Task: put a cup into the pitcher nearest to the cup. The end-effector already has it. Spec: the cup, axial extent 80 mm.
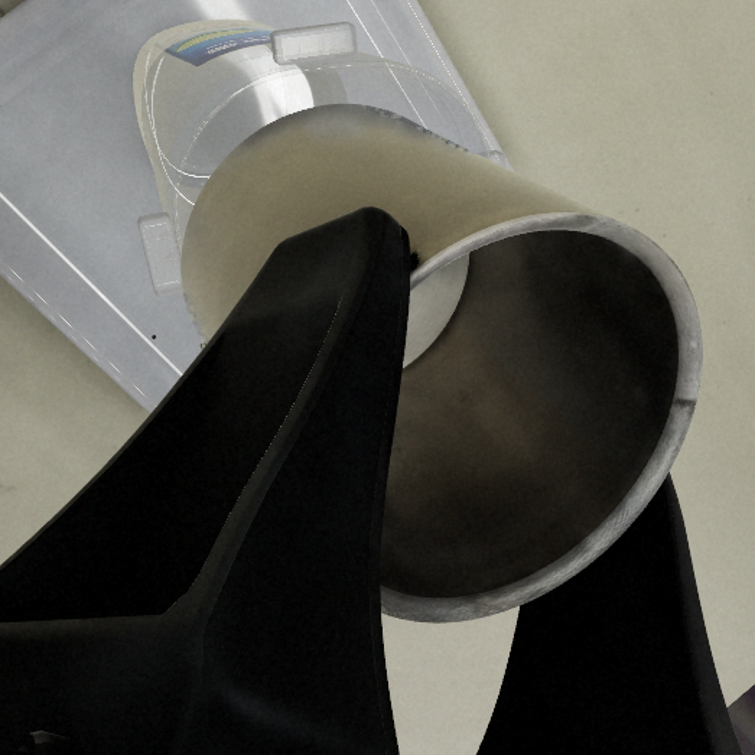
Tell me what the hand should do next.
Swing the cup's tail end 3.6° left, pivoting on its leading end. Move the cup 5.2 mm right and 4.2 mm up in the image. Then push it straight in.
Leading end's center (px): [337, 258]
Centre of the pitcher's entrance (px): [349, 230]
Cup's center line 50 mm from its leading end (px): [434, 352]
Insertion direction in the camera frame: [-0.39, -0.39, 0.84]
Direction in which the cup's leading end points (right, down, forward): [-0.44, -0.40, 0.80]
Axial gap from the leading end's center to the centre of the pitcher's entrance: 6.4 mm
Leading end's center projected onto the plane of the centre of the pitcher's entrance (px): [329, 249]
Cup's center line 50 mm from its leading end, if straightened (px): [418, 349]
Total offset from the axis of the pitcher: 6.7 mm
